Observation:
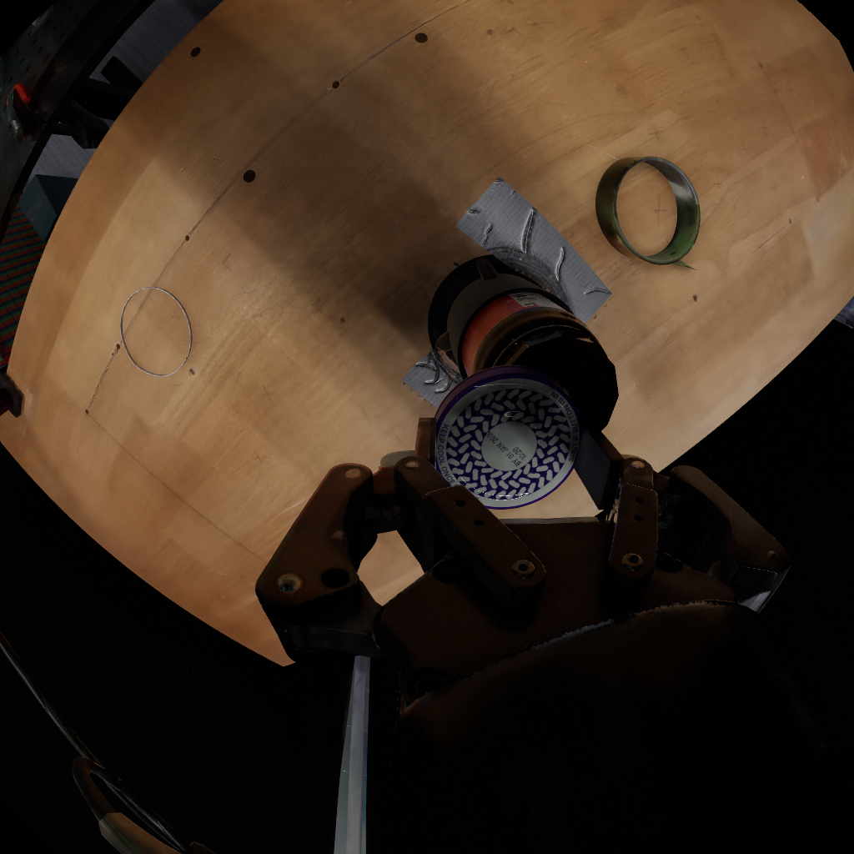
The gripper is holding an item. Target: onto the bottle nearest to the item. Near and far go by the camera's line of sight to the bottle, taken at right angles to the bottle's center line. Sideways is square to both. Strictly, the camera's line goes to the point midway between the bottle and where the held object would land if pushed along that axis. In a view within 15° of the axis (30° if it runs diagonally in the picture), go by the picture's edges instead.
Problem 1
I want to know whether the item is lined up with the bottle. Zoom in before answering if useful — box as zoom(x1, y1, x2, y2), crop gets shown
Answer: zoom(330, 280, 740, 690)
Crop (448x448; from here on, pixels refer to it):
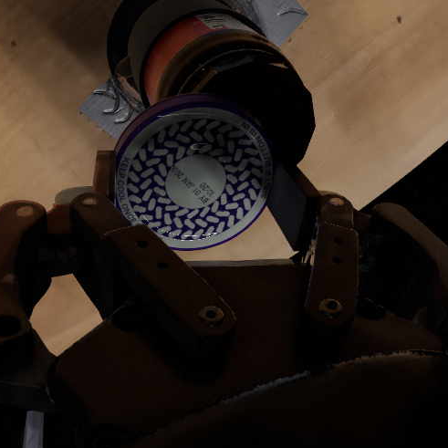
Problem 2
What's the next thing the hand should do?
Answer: Swing the item's tail end 4 degrees further from the camera, pivoting on its leading end. Move the item 29 mm to the right. Then slide it straight on.
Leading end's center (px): (192, 172)
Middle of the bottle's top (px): (250, 132)
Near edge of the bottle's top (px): (219, 71)
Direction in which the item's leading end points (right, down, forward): [0.02, -0.43, 0.90]
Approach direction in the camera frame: [-0.03, -0.49, 0.87]
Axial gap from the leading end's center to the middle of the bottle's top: 5 mm
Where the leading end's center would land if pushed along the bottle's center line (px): (190, 166)
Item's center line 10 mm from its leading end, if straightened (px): (197, 185)
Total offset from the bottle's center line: 29 mm
